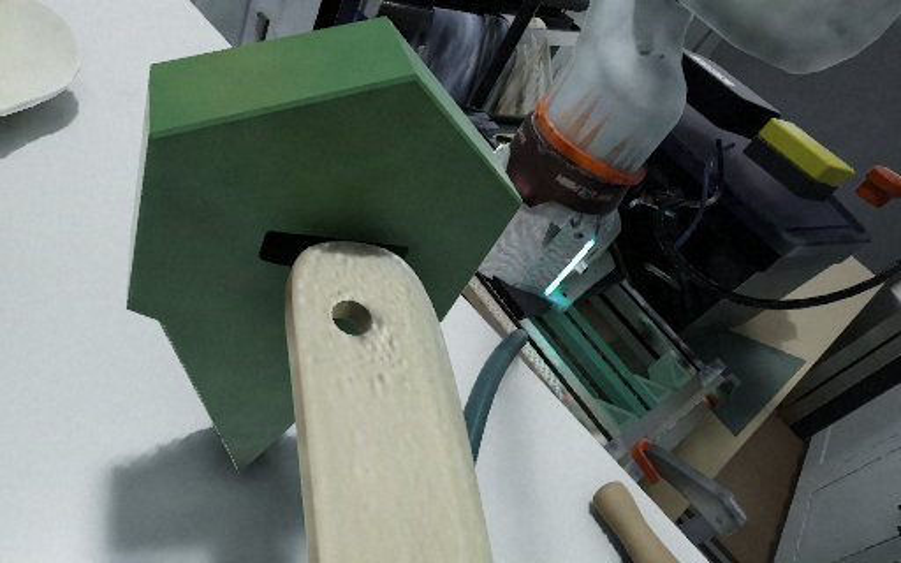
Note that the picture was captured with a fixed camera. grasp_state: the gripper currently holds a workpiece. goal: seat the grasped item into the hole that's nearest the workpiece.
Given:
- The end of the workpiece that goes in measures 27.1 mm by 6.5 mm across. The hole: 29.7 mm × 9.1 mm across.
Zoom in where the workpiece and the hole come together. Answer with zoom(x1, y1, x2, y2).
zoom(120, 93, 590, 563)
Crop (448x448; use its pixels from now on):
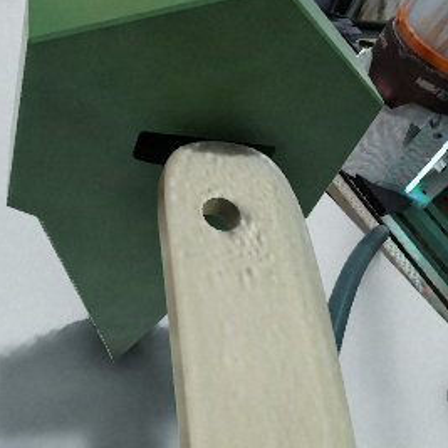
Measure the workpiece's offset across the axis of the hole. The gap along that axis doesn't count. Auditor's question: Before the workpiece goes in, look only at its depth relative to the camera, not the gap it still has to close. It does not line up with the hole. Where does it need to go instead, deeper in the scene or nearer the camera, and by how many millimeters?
Deeper in the scene, 2.6 mm
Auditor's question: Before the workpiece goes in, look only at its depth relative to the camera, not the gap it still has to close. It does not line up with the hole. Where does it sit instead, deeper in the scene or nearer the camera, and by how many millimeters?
Nearer the camera, 2.6 mm
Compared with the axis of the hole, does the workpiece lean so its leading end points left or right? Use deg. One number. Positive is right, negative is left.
5
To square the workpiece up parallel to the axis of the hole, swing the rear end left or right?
right
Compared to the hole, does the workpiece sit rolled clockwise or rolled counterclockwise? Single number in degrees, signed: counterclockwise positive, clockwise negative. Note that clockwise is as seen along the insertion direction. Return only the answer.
1
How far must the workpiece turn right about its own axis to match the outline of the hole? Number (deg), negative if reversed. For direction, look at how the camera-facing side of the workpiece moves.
1
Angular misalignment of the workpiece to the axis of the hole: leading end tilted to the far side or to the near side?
near side
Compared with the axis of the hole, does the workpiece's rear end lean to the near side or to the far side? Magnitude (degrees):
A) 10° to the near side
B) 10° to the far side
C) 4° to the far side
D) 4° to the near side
C
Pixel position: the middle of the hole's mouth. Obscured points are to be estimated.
(206, 154)
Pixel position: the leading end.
(221, 149)
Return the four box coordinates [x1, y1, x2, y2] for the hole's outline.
[133, 132, 275, 171]
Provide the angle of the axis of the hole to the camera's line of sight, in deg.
47°
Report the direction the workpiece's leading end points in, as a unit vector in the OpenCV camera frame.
[-0.23, -0.81, 0.55]
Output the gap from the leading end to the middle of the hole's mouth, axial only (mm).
2.0 mm
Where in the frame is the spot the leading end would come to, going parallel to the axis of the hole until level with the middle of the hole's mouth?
(219, 142)
